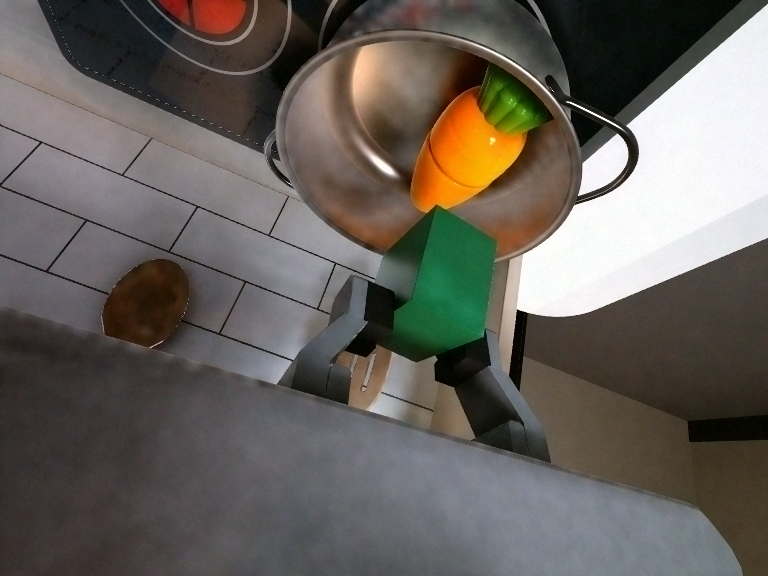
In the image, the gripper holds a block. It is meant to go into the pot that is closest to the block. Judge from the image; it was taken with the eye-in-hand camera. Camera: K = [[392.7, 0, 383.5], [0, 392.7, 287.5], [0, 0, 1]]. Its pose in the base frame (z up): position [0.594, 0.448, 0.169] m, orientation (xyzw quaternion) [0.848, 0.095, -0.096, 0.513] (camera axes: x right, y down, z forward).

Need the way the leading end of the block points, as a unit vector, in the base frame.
[0.00, -0.05, -1.00]
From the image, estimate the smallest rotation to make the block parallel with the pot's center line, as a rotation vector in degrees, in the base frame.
[3, 0, 0]
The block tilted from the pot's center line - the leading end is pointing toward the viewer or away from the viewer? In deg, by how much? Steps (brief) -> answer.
If it were straight, the block would be seen about 55° from end-on
It's seen about 52° from end-on
Its tail end leans 55 - 52 = 3° toward the viewer, so its leading end points away from the viewer
=> 3 deg away
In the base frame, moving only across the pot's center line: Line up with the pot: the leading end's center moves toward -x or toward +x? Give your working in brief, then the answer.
Move to the right ≈ -13.4 mm, along [1.00, -0.01, 0.00]
Move away from the viewer ≈ 1.0 mm, along [-0.01, -1.00, 0.00]
x: -13.4 × 1.0 + 1.0 × -0.01 = -13.4 mm
=> -x
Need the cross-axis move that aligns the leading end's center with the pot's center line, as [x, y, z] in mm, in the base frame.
[-13.4, -0.8, 0.0]
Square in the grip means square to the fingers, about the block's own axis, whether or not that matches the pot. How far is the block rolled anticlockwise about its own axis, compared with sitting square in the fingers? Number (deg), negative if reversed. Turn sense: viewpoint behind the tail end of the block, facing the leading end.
-1
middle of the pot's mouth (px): (417, 186)
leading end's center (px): (435, 248)
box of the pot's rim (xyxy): [281, 41, 572, 266]
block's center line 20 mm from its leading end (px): (424, 292)
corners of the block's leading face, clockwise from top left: (383, 254), (436, 203), (497, 240), (435, 282)
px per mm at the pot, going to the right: 2.4
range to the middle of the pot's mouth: 16.7 cm
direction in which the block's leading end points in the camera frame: [0.26, -0.83, 0.50]
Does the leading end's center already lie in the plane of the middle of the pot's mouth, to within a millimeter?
no
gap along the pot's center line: 27.6 mm
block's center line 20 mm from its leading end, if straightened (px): (424, 294)
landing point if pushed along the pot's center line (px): (449, 193)
